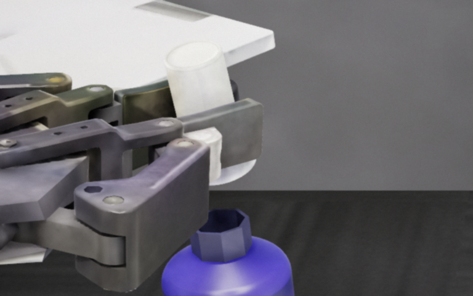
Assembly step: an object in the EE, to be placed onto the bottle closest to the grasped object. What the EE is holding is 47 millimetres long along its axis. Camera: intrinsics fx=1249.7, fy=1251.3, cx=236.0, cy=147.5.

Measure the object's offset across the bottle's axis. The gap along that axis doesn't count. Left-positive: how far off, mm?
-3.0 mm
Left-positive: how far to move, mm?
3.0 mm
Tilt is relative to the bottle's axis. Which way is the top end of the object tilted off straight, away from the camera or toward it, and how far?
Toward the camera, 8 degrees
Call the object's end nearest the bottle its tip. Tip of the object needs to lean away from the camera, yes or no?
No
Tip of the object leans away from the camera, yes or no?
Yes
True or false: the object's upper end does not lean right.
true
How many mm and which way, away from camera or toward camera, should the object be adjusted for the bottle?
1.3 mm away from the camera.
